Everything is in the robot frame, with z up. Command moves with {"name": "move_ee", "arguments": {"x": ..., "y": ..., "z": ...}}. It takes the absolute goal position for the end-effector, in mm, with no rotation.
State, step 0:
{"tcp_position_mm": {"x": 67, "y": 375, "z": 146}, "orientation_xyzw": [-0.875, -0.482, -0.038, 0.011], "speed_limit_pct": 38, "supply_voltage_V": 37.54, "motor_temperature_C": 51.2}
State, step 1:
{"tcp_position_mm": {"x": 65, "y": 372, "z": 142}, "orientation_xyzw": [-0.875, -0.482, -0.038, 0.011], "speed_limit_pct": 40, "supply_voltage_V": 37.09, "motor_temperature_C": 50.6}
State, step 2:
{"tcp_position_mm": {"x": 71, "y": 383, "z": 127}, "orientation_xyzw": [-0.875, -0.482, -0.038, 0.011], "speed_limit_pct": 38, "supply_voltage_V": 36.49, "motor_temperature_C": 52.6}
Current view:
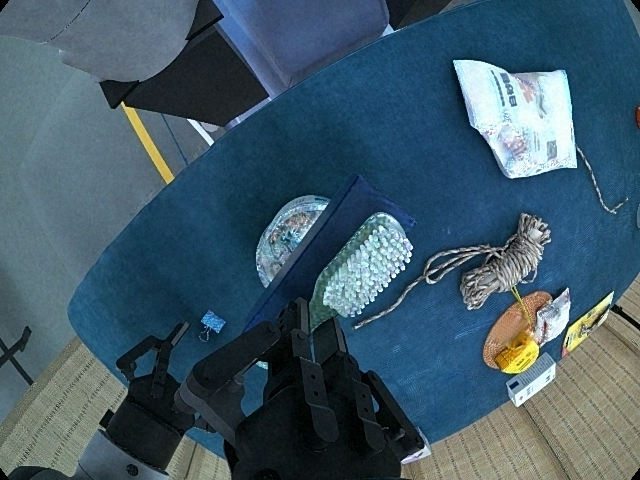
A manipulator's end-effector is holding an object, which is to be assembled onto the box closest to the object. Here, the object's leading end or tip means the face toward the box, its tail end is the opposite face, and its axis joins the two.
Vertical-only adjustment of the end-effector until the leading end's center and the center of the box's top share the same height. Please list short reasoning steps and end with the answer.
Now at {"x": 71, "y": 383, "z": 127}
Move by {"x": 0, "y": 0, "z": -14}
x: 71 + 0 = 71
y: 383 + 0 = 383
z: 127 - 14 = 113
=> {"name": "move_ee", "arguments": {"x": 71, "y": 383, "z": 113}}
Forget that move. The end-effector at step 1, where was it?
{"x": 65, "y": 372, "z": 142}
